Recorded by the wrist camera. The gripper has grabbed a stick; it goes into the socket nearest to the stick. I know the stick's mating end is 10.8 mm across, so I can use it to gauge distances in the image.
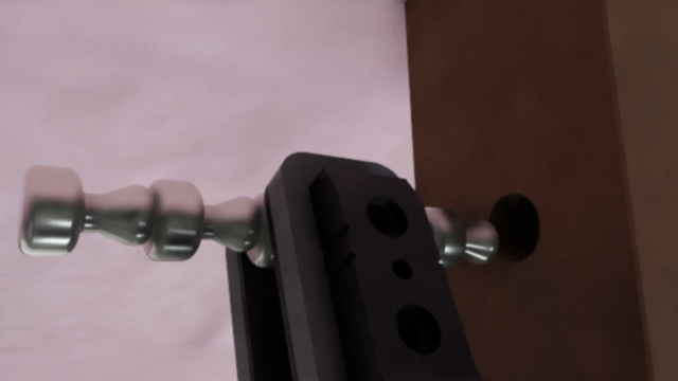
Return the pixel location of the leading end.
(486, 242)
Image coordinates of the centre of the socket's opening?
(512, 228)
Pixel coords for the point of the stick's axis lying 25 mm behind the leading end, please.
(382, 237)
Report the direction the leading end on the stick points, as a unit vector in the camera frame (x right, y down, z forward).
[0.86, 0.08, 0.50]
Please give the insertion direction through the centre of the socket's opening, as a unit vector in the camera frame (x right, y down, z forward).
[0.88, 0.07, 0.48]
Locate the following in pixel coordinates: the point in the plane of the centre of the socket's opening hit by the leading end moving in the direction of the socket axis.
(505, 242)
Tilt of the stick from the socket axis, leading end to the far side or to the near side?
far side
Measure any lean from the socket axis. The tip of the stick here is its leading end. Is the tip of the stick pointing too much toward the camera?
No
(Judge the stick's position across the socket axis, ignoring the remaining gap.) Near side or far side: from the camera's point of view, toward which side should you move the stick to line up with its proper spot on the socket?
Near side
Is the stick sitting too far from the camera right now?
Yes
